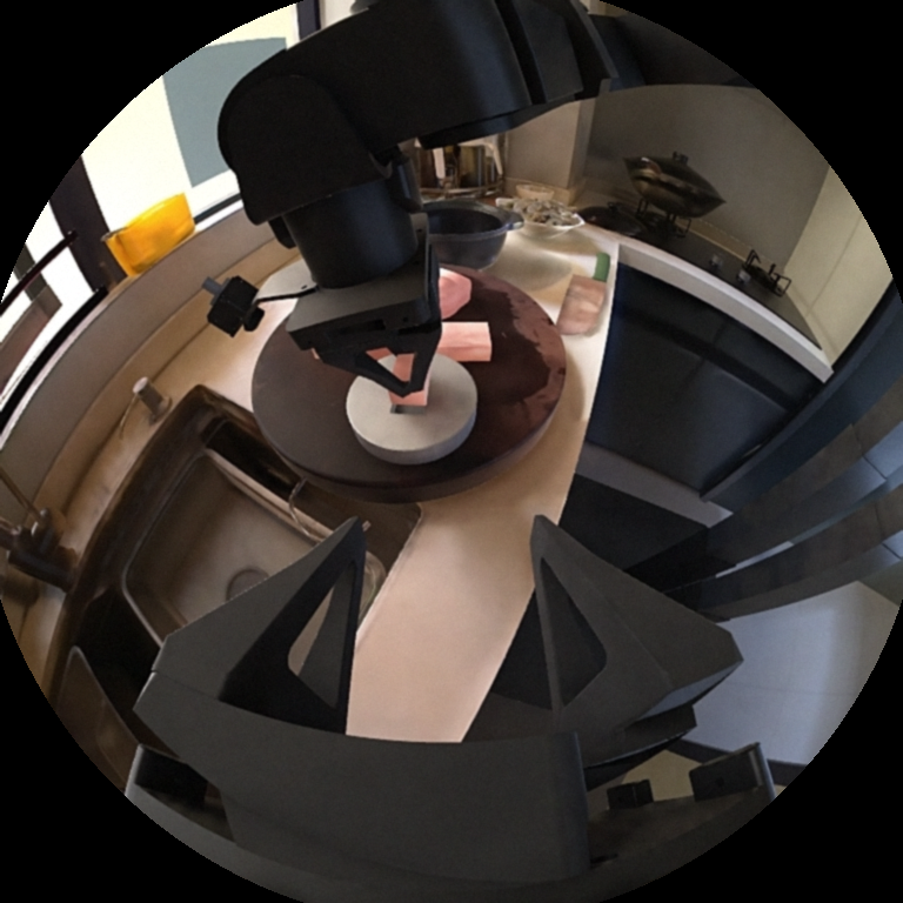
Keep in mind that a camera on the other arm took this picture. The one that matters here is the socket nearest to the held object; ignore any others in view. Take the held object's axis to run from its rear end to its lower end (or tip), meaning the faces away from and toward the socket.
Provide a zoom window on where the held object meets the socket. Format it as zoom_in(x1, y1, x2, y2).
zoom_in(350, 330, 470, 450)
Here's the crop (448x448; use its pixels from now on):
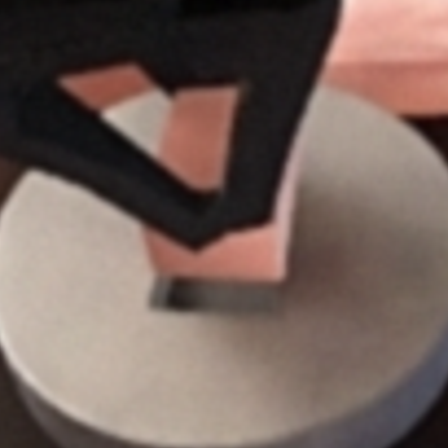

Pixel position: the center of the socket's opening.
[225, 236]

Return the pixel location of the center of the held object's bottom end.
[233, 206]

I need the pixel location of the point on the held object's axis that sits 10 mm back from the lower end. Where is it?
[227, 173]

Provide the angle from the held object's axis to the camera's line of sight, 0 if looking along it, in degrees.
40°

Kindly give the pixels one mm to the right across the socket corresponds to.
4.9

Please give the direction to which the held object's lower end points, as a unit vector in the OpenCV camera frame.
[0.01, 0.47, 0.88]

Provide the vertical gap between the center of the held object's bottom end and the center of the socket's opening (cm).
0.75 cm

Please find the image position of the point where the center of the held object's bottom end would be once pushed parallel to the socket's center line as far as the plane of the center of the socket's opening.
[236, 230]

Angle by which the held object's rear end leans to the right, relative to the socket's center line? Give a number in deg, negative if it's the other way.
-1

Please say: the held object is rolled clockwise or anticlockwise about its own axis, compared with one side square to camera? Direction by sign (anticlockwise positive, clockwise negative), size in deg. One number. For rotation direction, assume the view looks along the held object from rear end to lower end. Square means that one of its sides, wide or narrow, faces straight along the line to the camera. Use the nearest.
-16

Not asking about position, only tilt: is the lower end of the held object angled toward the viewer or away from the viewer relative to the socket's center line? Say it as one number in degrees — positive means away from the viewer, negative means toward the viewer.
3

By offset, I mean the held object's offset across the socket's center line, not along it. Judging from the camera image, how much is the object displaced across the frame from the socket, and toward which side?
2.4 mm toward the right

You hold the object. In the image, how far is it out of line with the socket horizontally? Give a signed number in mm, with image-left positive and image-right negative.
-2.4 mm

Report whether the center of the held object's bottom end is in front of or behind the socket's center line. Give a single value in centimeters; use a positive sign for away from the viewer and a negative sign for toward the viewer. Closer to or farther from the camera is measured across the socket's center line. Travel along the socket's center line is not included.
0.12

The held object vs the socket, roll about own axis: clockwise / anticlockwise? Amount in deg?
0°
